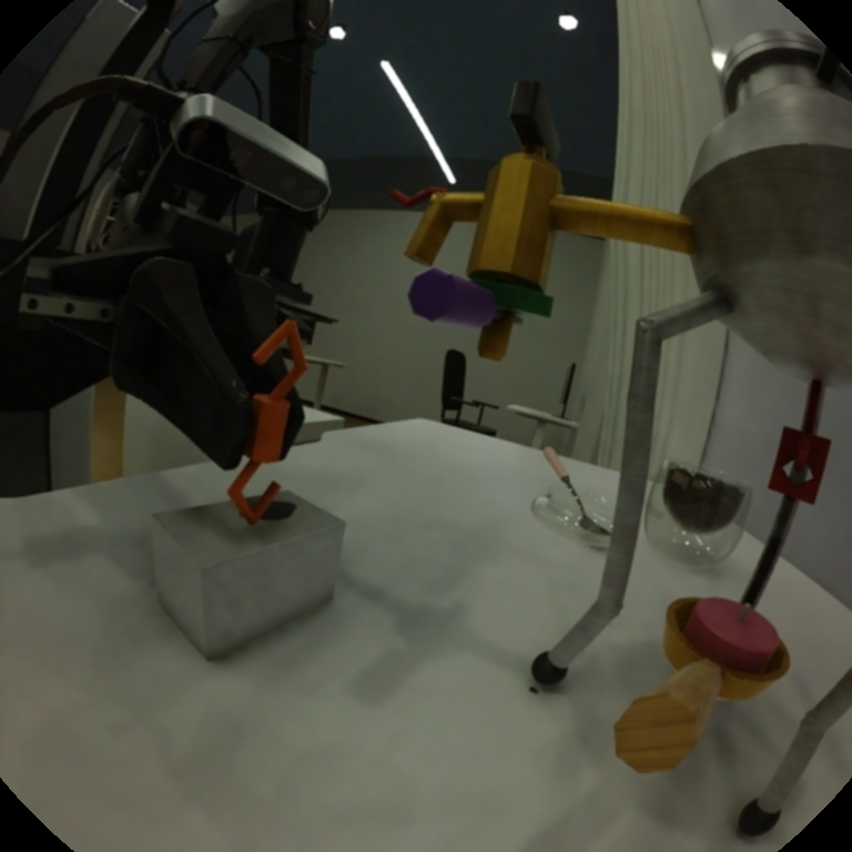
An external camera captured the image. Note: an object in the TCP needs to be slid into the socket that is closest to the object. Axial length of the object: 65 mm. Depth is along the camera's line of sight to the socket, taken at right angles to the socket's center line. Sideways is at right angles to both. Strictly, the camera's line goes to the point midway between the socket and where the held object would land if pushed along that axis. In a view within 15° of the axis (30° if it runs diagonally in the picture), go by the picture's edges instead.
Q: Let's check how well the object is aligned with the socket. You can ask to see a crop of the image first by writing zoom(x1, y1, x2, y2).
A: zoom(20, 230, 390, 600)
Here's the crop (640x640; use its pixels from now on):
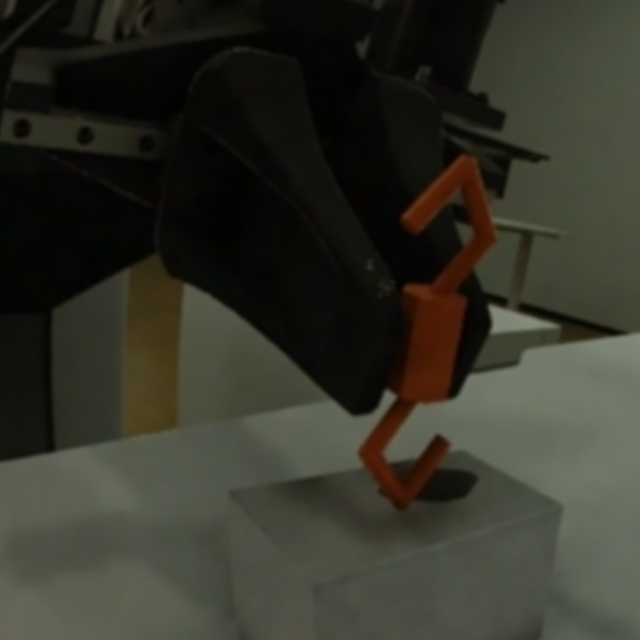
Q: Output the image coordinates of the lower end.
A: (400, 507)
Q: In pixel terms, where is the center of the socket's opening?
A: (430, 484)
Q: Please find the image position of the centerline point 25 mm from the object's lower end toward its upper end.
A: (418, 384)
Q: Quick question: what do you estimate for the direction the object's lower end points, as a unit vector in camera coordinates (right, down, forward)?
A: [-0.28, 0.95, 0.16]
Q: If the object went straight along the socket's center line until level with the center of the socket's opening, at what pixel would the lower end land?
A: (399, 518)
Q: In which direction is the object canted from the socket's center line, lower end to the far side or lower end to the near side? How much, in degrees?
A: 3° to the far side
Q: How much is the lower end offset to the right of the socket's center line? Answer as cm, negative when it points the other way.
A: -0.6
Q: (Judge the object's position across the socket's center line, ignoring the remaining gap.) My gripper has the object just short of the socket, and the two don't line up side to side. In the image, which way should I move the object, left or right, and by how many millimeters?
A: Right, 6 mm
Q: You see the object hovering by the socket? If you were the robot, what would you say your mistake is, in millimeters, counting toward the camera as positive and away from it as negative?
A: +18 mm
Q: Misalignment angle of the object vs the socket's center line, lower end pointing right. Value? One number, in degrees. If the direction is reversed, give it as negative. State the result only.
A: -2
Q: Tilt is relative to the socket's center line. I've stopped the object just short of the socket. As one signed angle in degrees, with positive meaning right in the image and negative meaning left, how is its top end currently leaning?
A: 2°
